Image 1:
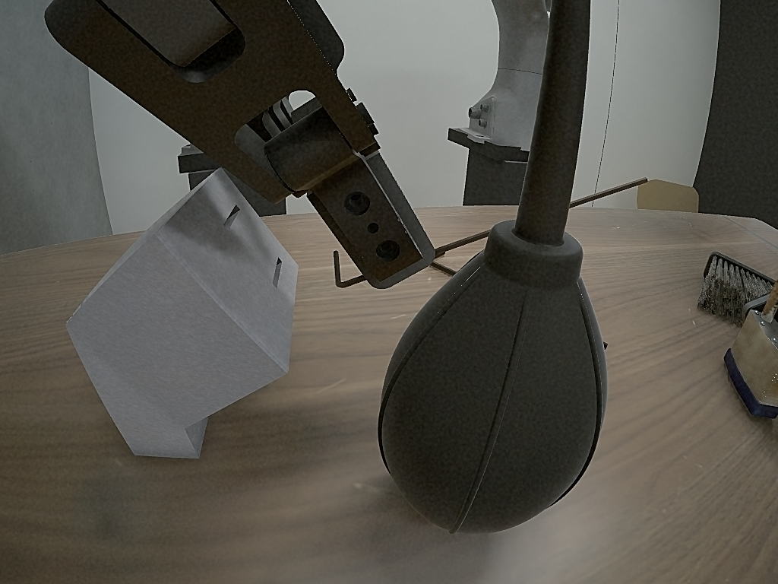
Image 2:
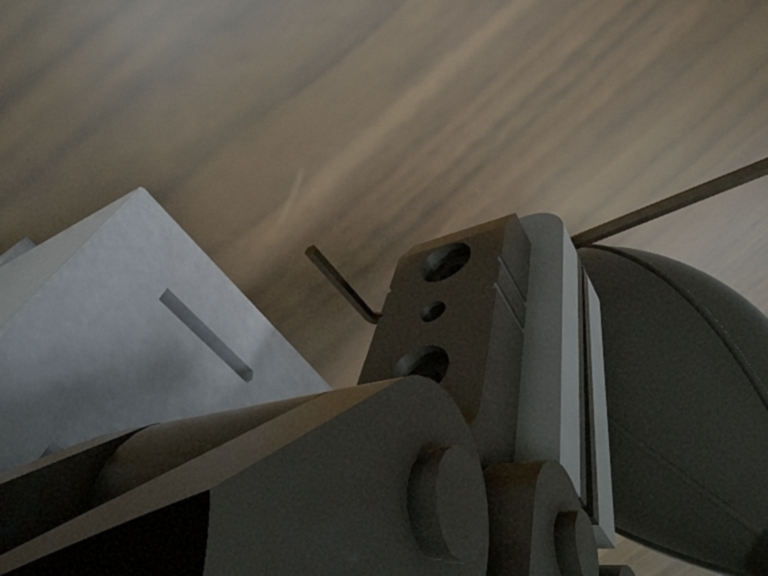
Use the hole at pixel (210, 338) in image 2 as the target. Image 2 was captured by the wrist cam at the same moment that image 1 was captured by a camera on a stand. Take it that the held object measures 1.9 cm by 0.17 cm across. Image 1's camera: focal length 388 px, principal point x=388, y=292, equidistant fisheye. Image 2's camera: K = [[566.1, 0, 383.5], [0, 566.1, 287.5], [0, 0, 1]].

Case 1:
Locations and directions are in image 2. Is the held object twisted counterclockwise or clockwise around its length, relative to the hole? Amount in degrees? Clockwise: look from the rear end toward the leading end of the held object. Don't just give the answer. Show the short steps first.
Across its leading end, its midline runs from x=300, y=254 to x=371, y=325
Matched to the hole, that would run from x=302, y=246 to x=371, y=334
So it's rolled about 11° counterclockwise
=> 11° counterclockwise

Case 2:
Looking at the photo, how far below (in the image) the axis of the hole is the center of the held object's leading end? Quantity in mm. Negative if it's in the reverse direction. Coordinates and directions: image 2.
-0.9

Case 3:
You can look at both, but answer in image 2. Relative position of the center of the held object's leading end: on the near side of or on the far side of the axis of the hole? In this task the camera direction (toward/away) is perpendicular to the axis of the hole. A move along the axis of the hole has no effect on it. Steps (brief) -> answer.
Image 2: leading end at x=338, y=292, hole at x=210, y=338
Image 1: leading end at x=333, y=270, hole at x=277, y=271
Let g be the gap along the axis, d the offset away from image 2's camera, and s the offset downward in image 2
s ≈ -0.9 mm
In image 2 it looks 19.1 mm out along the axis: 0.65 g + 0.76 d + 0.01 s = 19.1
In image 1 it looks 16.0 mm out along the axis: 0.93 g - 0.09 d - 0.35 s = 16.0
Solving: g = 17.8 mm, d = 9.9 mm
=> Far side

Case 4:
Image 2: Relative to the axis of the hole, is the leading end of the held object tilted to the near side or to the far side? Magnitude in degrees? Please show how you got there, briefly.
If it were straight, the held object would be seen about 54° from end-on
It's seen about 64° from end-on
Its rear end leans 64 - 54 = 10° to the far side, so its leading end points to the near side
=> 10° to the near side

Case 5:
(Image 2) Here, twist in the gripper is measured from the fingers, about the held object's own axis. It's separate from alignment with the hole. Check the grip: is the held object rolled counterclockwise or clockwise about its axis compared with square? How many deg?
10° counterclockwise
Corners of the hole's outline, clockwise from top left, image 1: x=278, y=256, x=282, y=261, x=276, y=288, x=272, y=283
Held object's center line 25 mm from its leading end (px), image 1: x=403, y=244
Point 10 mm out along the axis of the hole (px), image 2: x=257, y=324
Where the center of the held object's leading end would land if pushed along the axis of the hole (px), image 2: x=254, y=319
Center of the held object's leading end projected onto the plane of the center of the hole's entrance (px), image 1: x=291, y=296

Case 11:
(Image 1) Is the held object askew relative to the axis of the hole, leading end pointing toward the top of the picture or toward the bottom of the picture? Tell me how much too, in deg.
11° up

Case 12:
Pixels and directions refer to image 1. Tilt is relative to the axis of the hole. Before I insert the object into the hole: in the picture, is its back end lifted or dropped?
Dropped

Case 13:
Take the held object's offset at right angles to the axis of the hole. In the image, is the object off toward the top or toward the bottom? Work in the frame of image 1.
Bottom
